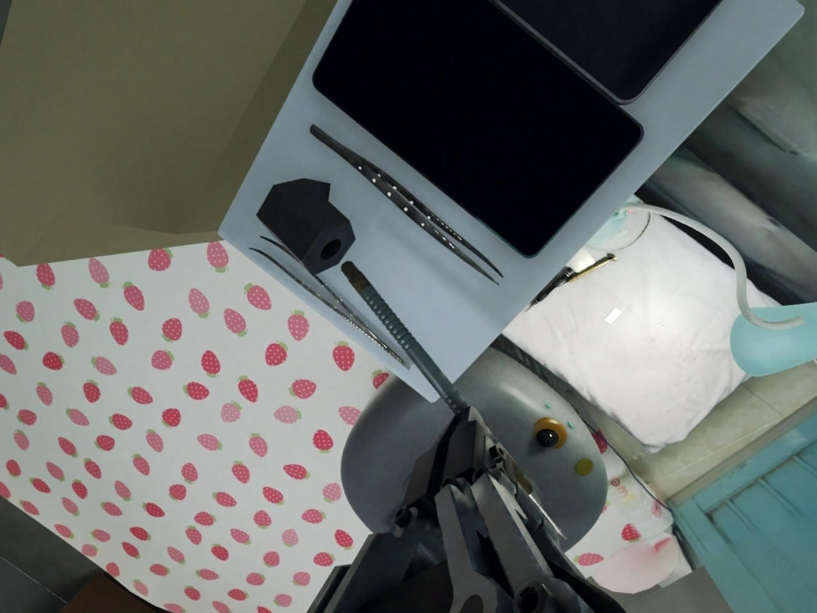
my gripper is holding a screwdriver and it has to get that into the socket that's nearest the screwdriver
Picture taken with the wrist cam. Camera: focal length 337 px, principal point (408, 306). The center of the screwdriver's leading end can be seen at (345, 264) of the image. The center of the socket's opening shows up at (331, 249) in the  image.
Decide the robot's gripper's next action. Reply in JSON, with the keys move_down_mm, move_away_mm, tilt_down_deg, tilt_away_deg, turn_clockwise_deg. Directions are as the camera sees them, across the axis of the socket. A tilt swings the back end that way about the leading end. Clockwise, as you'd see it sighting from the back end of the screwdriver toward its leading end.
{"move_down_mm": -0.2, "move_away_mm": -7.7, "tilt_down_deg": -7, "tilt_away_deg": -3, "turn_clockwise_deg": 0}
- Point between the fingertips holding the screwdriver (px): (469, 411)
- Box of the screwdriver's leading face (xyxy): [339, 259, 350, 268]
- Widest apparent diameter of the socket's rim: 27 px
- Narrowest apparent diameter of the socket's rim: 13 px
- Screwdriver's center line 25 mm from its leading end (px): (374, 300)
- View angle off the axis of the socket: 62°
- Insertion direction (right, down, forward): [-0.71, -0.68, 0.22]
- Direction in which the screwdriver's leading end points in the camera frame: [-0.63, -0.76, 0.16]
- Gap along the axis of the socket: 7 mm
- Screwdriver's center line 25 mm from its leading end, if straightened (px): (378, 296)
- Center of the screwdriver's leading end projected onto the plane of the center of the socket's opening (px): (335, 255)
